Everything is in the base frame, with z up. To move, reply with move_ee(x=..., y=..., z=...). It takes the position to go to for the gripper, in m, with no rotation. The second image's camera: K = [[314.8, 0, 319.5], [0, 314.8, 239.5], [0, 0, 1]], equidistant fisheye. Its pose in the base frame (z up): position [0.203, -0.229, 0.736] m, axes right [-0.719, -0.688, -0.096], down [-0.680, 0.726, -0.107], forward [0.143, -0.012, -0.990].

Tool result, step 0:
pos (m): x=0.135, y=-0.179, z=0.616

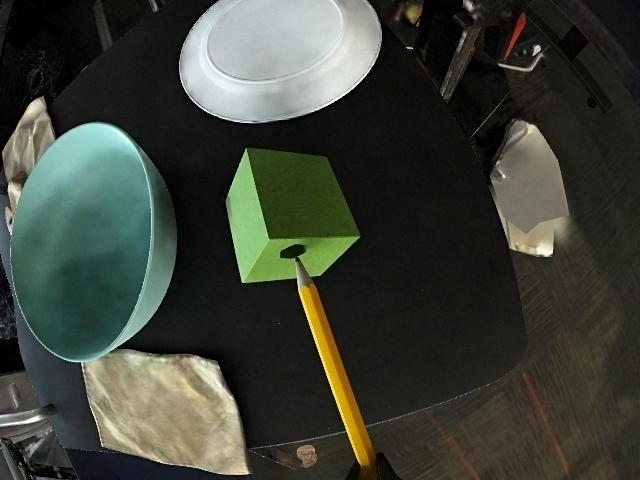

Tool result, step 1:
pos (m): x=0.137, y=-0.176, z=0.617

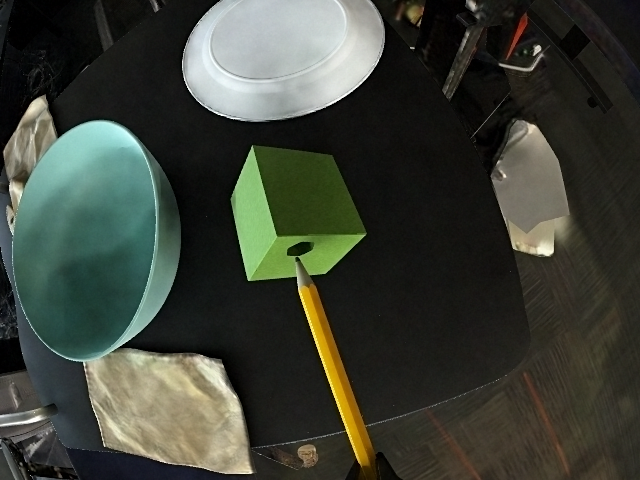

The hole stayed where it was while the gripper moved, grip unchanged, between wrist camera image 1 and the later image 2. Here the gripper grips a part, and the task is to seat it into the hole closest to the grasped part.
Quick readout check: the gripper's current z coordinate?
0.617

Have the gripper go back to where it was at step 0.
move_ee(x=0.135, y=-0.179, z=0.616)
